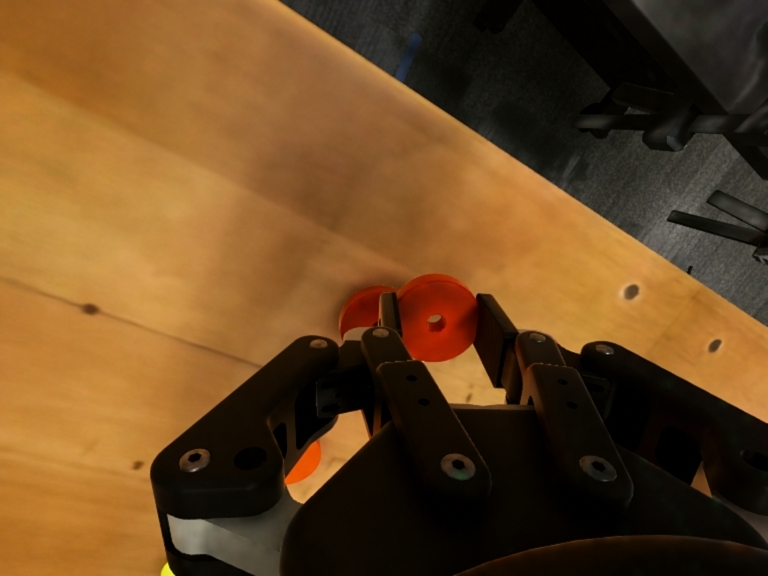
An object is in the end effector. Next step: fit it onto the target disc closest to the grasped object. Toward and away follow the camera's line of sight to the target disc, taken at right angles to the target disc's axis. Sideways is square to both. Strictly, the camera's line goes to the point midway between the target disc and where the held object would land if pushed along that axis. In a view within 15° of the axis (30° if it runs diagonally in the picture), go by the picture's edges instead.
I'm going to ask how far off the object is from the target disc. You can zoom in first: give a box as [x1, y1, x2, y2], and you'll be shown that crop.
[310, 120, 570, 380]
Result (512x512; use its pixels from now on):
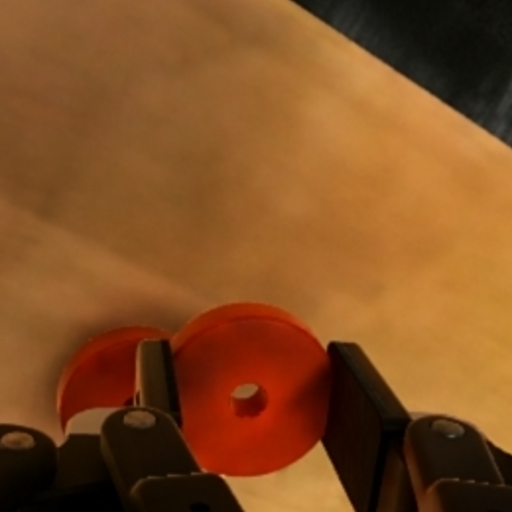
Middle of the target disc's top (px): (137, 410)
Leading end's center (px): (242, 381)
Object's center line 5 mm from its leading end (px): (245, 392)
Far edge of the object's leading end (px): (273, 450)
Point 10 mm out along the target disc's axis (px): (145, 431)
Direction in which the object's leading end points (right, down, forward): [-0.03, -0.36, 0.93]
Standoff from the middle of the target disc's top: 19 mm
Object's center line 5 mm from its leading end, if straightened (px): (249, 392)
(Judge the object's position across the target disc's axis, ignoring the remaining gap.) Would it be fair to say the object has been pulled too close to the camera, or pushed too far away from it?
pulled
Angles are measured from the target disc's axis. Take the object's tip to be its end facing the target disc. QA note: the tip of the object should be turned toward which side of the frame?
Left
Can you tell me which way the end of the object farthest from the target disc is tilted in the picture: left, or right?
Left
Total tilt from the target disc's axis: 9°
